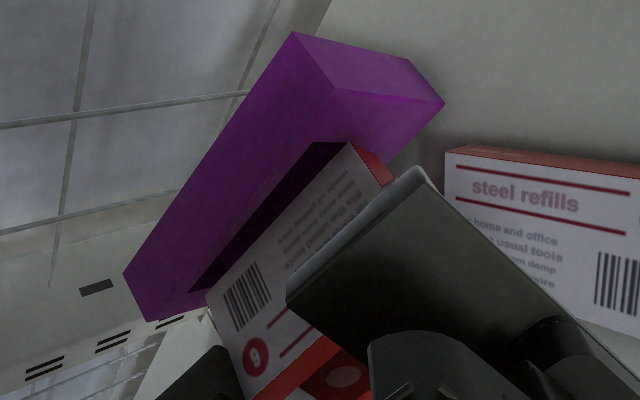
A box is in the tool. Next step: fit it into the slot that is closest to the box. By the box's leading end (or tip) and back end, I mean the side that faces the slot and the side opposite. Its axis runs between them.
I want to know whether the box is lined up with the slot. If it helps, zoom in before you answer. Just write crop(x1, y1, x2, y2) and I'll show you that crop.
crop(160, 50, 510, 400)
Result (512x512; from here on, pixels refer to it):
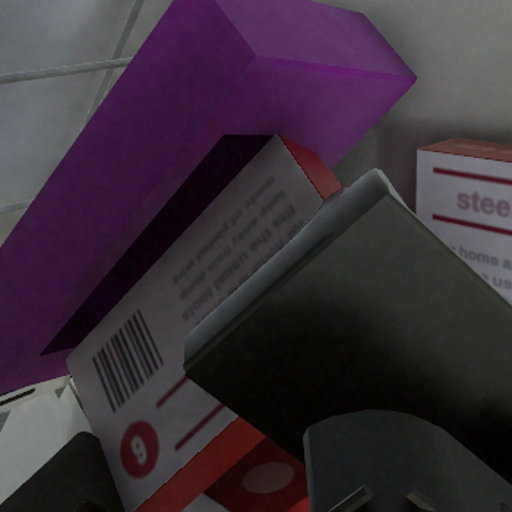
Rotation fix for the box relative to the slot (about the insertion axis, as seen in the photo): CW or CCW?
CCW
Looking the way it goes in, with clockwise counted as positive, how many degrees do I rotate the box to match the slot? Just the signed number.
-9.9
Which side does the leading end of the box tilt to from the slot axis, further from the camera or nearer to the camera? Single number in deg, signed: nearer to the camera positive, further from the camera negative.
-14.7
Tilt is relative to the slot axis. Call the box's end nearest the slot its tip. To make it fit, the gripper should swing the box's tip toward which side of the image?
Left
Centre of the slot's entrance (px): [150, 253]
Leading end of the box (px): [185, 260]
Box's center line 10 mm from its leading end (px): [205, 298]
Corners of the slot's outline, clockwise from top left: [223, 134], [280, 135], [97, 342], [38, 356]
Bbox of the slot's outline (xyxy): [38, 134, 280, 356]
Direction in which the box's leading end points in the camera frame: [-0.41, -0.70, 0.58]
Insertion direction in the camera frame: [-0.53, -0.77, 0.35]
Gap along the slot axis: 5 mm
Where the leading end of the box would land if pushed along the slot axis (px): [173, 240]
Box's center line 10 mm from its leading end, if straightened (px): [211, 301]
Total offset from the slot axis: 5 mm
